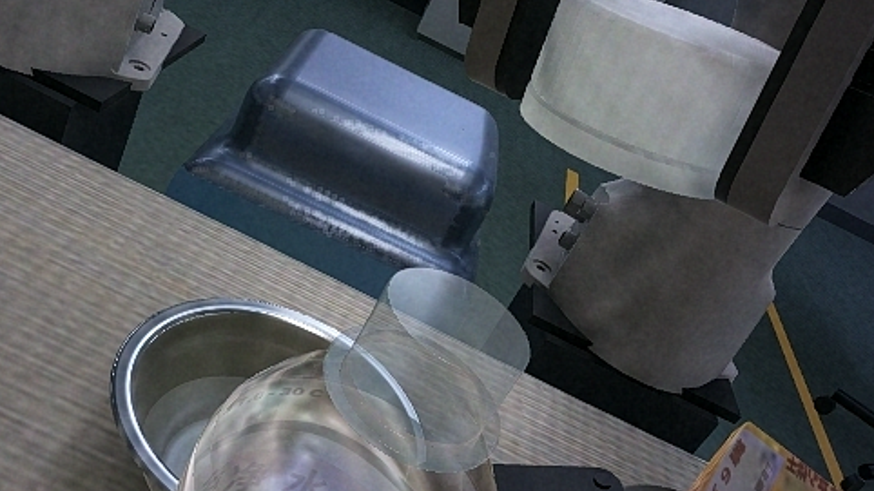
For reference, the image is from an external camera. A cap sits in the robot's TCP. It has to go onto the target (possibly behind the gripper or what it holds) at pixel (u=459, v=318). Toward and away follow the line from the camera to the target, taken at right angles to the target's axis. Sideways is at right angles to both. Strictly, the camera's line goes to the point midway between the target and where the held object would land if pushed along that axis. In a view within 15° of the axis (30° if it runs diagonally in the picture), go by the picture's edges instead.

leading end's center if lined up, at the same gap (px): (586, 112)
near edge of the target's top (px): (434, 354)
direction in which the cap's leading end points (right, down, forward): [-0.28, 0.85, 0.44]
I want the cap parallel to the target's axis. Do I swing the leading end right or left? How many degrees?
9° left
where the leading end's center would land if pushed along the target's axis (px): (494, 351)
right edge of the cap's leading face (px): (746, 190)
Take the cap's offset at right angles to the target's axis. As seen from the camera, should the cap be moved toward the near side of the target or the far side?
far
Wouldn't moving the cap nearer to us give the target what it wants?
No
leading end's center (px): (630, 144)
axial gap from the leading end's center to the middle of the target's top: 37.5 mm
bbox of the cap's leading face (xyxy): [520, 97, 743, 201]
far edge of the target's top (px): (481, 287)
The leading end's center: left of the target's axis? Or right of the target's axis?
right
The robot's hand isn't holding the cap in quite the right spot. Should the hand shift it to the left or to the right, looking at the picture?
It should shift it to the left.
